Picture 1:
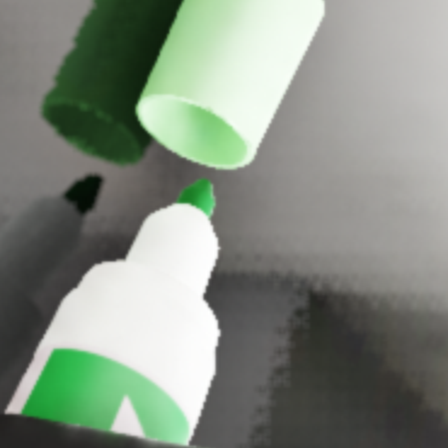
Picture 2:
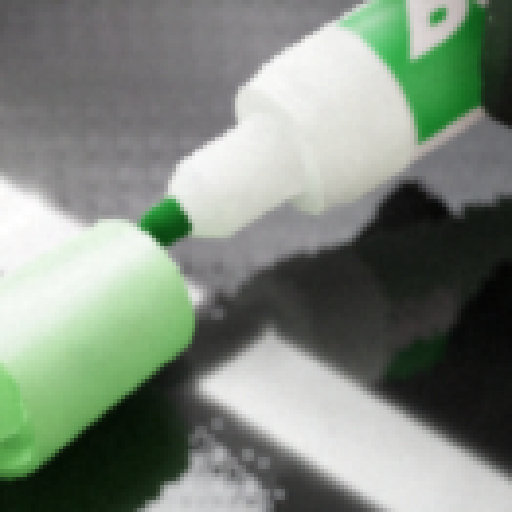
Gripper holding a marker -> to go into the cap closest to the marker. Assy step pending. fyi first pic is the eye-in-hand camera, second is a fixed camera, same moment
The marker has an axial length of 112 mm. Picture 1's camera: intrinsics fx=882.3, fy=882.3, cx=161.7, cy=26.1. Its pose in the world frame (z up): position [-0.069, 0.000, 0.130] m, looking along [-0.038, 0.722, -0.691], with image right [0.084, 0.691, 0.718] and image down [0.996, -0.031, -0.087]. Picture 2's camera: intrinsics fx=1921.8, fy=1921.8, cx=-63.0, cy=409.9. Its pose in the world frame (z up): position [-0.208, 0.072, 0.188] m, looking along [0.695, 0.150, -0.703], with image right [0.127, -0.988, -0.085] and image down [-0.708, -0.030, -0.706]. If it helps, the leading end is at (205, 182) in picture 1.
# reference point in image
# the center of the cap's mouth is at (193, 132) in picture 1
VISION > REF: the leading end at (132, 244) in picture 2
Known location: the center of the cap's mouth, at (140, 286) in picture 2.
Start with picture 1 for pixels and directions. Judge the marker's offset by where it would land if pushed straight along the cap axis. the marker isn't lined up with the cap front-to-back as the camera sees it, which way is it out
back, away from the camera

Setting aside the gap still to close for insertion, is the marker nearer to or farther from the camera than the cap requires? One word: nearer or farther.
farther

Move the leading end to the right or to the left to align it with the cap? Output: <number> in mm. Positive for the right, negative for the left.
-3.8

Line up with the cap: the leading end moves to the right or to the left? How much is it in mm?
left, 3.8 mm

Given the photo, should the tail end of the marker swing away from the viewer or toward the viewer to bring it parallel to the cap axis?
away

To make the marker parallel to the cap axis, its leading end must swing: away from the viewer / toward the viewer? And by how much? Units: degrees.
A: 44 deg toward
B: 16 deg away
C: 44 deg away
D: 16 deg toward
D
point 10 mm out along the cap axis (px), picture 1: (160, 202)
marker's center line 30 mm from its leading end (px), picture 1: (110, 399)
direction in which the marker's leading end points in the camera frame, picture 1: [0.35, -0.59, 0.73]
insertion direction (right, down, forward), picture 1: [0.40, -0.76, 0.52]
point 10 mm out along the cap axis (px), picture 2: (208, 240)
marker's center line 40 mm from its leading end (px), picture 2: (436, 52)
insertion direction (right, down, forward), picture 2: [-0.76, 0.50, -0.41]
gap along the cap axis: 3.9 mm
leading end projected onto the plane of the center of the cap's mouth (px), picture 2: (105, 262)
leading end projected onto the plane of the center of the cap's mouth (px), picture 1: (216, 156)
